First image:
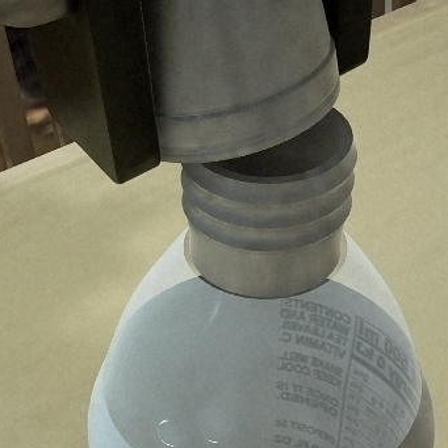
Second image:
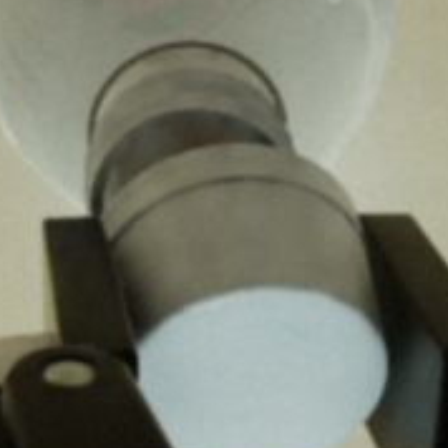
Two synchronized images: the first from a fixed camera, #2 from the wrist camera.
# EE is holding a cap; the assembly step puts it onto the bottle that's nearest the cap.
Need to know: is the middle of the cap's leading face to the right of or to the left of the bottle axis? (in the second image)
Right

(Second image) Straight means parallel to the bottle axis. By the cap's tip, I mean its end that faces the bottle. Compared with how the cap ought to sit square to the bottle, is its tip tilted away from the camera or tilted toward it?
Toward it

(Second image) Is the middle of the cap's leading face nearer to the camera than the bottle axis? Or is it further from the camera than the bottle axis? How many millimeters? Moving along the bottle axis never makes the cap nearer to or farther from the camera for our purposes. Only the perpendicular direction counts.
5.1 mm further

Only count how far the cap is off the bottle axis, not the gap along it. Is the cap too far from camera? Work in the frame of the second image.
Yes

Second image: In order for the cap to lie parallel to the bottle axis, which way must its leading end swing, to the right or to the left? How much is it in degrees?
4° right

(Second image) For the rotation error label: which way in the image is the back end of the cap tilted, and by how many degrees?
Right, 4°
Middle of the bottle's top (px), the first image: x=268, y=134
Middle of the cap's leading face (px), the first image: x=229, y=107
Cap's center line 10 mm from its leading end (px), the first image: x=214, y=41
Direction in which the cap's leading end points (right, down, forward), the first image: [0.22, 0.74, 0.63]
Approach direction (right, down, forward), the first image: [0.03, 0.68, 0.73]
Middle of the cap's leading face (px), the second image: x=223, y=251
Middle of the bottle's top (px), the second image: x=192, y=203
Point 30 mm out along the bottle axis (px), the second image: x=202, y=332
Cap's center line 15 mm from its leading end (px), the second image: x=242, y=336
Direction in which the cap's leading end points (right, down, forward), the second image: [-0.03, -0.64, 0.77]
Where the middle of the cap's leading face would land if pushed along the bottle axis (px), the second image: x=221, y=238
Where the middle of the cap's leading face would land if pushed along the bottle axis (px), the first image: x=229, y=128

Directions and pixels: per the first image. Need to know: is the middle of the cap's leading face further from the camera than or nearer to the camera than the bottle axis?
Further
